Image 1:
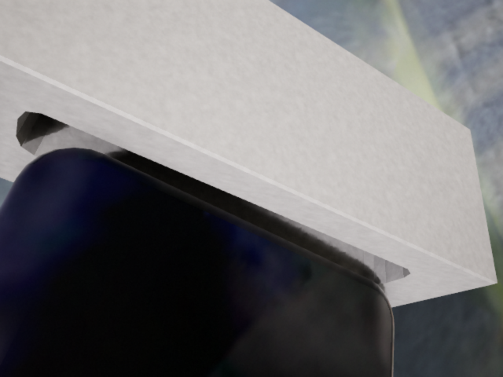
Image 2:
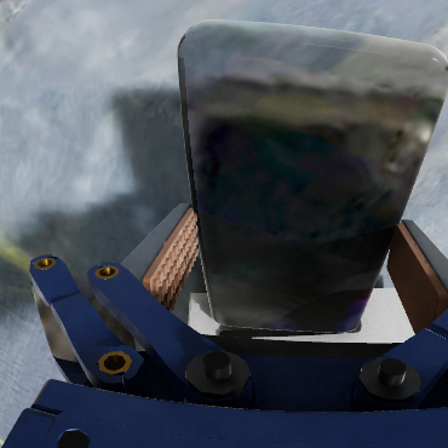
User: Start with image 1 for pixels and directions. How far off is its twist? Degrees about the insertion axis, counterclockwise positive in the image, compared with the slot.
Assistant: -6
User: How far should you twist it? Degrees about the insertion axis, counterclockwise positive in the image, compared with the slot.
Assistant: +6
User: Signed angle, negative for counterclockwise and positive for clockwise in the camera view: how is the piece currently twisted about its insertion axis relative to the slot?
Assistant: 6°
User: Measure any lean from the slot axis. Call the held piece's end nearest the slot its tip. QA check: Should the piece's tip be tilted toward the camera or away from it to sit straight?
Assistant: The tip should be tilted 4° away from the camera.
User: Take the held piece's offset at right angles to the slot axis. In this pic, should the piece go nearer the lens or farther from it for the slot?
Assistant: Nearer
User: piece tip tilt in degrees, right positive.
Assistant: 2
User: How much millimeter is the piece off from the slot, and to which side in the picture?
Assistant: 2.0 mm to the right
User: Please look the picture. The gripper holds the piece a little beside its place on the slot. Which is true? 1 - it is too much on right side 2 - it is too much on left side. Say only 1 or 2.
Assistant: 1
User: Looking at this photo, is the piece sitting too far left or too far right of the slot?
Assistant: It's sitting too far right.
